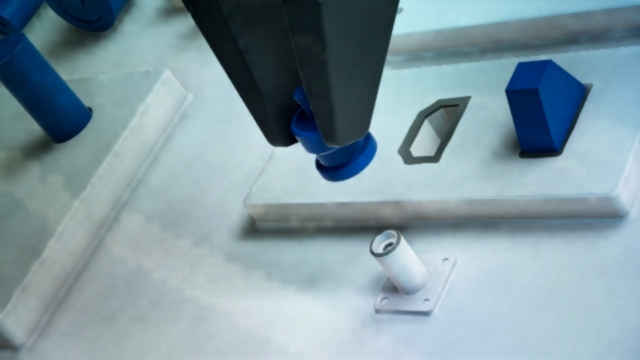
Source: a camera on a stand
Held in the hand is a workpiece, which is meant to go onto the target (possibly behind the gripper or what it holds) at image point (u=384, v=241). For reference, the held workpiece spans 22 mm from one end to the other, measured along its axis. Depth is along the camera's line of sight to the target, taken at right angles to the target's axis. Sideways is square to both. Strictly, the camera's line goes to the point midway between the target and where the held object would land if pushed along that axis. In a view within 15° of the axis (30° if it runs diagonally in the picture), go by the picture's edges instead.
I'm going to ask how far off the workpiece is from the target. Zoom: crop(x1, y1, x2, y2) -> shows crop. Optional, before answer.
crop(200, 50, 480, 330)
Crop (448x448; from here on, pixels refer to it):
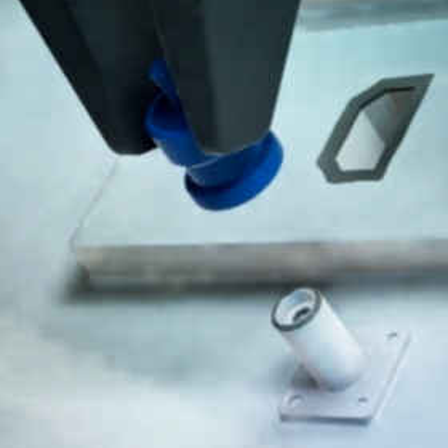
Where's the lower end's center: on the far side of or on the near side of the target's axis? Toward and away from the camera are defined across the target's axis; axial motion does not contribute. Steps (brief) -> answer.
Lower end at [239, 175], target at [295, 306]
Gap along the axis ≈ 26.2 mm
Pushed straight on, it lands at [327, 295]
Its miss has a component of 10.0 px to the near side
Scale that way ≈ 4.13 px/mm
Offset = 10.0 / 4.13 = 2.4 mm
=> Near side
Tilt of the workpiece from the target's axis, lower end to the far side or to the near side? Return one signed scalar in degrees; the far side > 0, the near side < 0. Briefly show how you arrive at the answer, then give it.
If it were straight, the workpiece would be seen about 56° from end-on
It's seen about 57° from end-on
Its rear end leans 57 - 56 = 1° to the far side, so its lower end points to the near side
=> -1
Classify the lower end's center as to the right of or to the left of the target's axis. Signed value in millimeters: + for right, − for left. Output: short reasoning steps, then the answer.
Lower end at [239, 175], target at [295, 306]
Gap along the axis ≈ 26.2 mm
Pushed straight on, it lands at [327, 295]
Its miss has a component of 32.7 px right
Scale that way ≈ 6.8 px/mm
Offset = 32.7 / 6.8 = 4.8 mm
=> 4.8
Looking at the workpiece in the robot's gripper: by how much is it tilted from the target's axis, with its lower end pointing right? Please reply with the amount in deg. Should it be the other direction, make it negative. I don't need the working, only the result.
0
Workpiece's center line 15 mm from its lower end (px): [185, 100]
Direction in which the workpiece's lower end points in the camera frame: [0.50, 0.67, 0.55]
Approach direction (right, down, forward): [0.50, 0.67, 0.55]
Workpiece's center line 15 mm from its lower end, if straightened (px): [185, 100]
